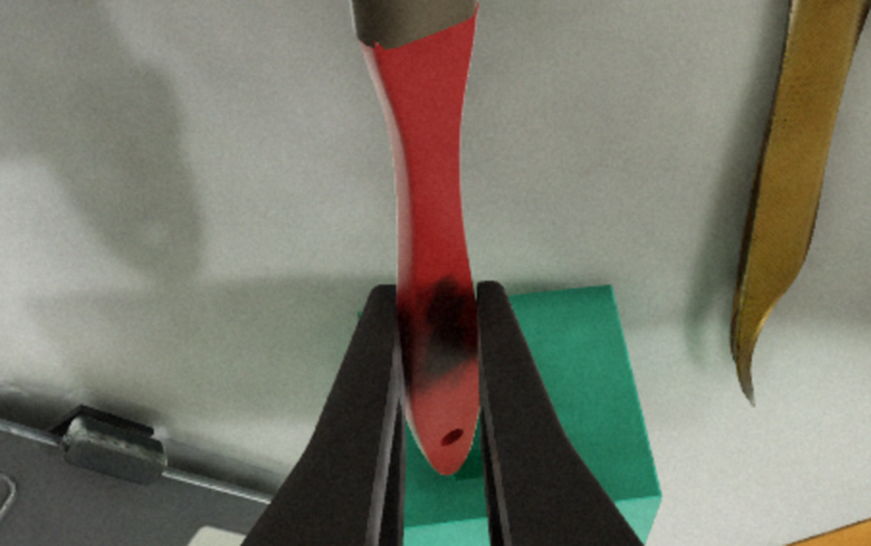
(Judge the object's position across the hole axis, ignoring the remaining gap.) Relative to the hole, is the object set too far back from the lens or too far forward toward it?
Too far forward toward the lens, 0.8 mm.

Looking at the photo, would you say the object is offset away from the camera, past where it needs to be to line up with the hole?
No

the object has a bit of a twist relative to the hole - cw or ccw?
ccw

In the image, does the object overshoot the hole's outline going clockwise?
No.

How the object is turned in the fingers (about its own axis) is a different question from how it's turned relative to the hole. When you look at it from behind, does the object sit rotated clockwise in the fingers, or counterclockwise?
counterclockwise

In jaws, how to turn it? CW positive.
+29°

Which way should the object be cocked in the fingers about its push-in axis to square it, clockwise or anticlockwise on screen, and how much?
clockwise, 29°

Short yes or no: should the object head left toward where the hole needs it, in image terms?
No

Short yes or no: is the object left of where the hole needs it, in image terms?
Yes
